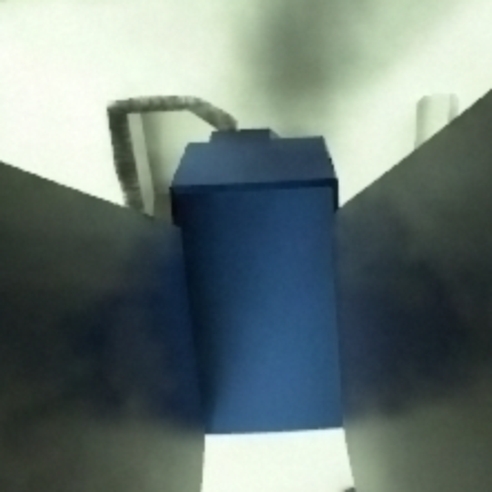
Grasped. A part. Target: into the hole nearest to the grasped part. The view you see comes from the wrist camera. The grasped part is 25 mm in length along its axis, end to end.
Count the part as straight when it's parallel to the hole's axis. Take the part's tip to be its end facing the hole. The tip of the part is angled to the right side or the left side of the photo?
It is angled to the right side.
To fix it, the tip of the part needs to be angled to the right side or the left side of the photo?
It needs to be angled to the left side.
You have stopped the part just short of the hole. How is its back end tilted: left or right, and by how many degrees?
Left, 3.0°
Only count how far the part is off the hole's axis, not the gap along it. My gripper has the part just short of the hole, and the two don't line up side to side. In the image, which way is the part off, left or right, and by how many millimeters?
Right, 8.5 mm
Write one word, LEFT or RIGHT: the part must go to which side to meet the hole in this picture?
LEFT
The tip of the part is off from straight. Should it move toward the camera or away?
toward
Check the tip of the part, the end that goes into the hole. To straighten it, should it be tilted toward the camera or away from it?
Toward the camera
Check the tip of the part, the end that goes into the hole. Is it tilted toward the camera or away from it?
Away from it
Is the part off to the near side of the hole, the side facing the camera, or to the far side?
near
